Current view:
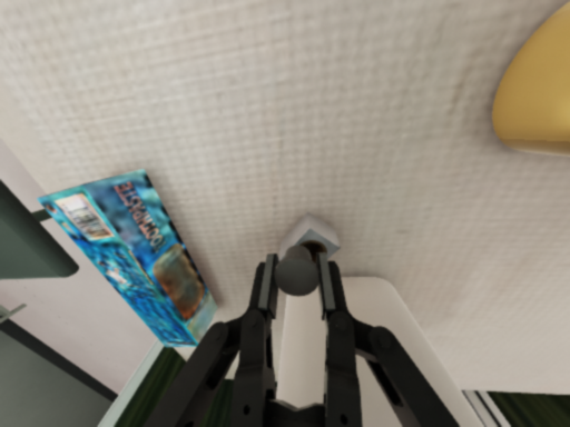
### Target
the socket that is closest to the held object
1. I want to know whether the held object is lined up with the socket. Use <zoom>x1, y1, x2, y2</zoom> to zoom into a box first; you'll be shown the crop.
<zoom>240, 180, 360, 300</zoom>
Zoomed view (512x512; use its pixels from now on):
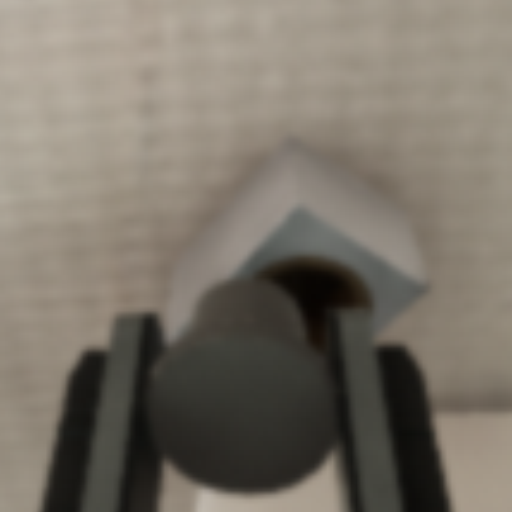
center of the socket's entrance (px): (305, 309)
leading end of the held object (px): (246, 322)
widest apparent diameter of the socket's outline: 108 px
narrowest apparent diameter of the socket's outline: 82 px
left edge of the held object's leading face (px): (191, 323)
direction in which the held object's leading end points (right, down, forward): [0.10, -0.32, 0.94]
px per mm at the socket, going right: 4.7
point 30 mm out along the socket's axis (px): (316, 420)
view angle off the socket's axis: 40.6°
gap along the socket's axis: 15.8 mm
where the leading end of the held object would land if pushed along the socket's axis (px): (247, 271)
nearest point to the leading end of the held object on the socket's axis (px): (310, 362)
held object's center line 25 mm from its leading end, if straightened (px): (245, 428)

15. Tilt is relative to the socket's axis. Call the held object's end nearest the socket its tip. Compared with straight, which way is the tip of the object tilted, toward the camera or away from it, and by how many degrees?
Away from the camera, 8.7°

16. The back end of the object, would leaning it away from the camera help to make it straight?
Yes

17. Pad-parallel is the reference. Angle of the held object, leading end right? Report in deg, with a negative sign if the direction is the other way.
+0.2

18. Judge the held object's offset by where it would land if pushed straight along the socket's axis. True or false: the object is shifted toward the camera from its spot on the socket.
True

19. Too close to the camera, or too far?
Too close.
